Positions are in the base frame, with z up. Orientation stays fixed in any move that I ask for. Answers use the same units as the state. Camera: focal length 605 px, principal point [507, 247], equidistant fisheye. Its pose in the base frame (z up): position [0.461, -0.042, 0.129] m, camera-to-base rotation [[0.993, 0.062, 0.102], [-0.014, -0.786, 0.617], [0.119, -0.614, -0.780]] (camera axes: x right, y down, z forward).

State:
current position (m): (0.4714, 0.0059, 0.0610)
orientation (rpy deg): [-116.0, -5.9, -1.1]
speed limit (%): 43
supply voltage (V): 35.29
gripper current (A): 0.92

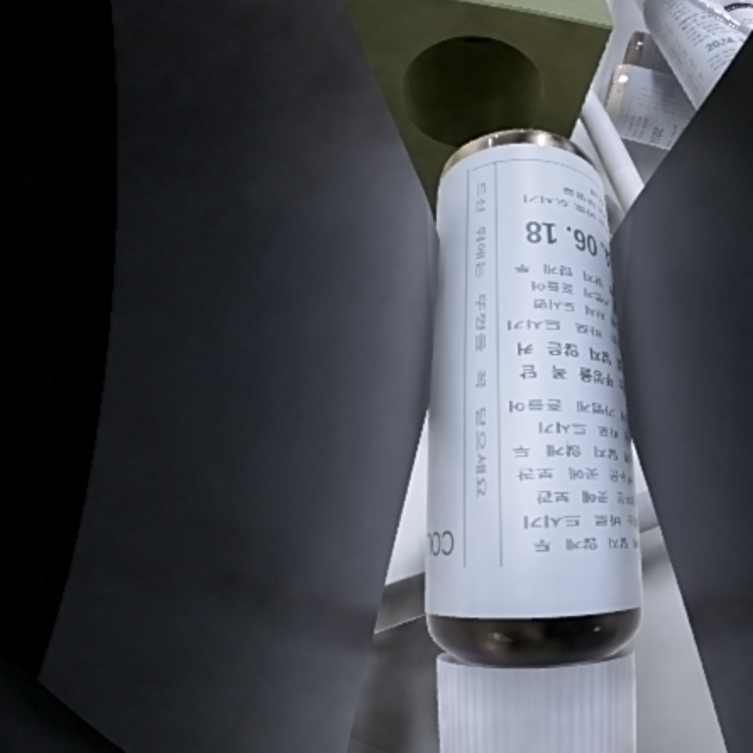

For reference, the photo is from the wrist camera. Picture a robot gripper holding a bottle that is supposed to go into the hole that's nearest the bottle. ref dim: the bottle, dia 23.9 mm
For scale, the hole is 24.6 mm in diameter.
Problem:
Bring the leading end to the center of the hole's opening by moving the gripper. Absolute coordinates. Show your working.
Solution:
Now at (0.4714, 0.0059, 0.0610)
Move by (-0.0075, 0.0199, -0.0010)
x: 0.4714 - 0.0075 = 0.4639
y: 0.0059 + 0.0199 = 0.0258
z: 0.0610 - 0.0010 = 0.0600
Answer: (0.4639, 0.0258, 0.0600)
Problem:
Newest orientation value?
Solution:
[-116.0, -5.9, -1.1]
